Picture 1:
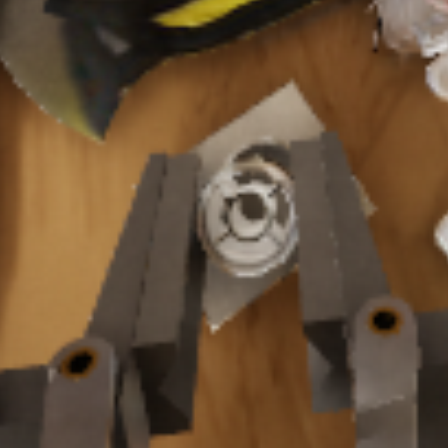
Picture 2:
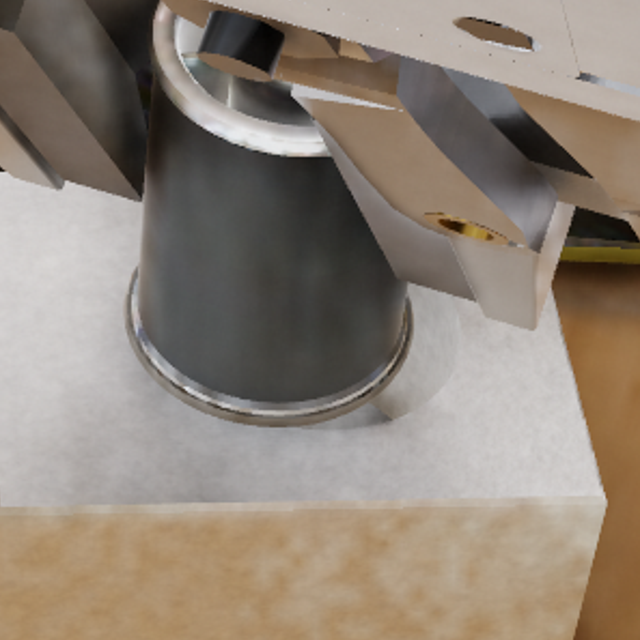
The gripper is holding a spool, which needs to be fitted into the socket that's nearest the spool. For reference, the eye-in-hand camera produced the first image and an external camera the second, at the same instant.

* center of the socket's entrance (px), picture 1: (265, 187)
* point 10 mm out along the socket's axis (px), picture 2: (326, 239)
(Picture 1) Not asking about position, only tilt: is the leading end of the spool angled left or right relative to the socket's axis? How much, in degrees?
0 degrees
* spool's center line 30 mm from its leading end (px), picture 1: (249, 215)
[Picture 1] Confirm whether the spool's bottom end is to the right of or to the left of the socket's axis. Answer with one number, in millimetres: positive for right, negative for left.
-3
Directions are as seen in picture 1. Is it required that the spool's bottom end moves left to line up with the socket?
no
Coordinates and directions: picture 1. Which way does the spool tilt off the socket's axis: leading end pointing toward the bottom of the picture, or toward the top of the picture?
up
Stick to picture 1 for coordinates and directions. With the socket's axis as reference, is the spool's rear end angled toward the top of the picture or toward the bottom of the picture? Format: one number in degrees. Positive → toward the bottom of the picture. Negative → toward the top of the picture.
+4
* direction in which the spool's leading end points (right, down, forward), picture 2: [-0.05, 0.68, 0.74]
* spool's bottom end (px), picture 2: (268, 318)
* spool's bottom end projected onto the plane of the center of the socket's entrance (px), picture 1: (255, 204)
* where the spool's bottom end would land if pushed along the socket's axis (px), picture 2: (265, 339)
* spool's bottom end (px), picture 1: (255, 204)
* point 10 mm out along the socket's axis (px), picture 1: (264, 187)
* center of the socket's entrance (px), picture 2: (312, 322)
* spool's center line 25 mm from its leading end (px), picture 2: (291, 113)
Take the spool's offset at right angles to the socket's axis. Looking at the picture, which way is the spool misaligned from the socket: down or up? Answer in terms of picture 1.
Down
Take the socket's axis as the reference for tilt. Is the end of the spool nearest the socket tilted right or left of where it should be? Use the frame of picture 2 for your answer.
right
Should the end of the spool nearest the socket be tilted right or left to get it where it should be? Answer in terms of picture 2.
left
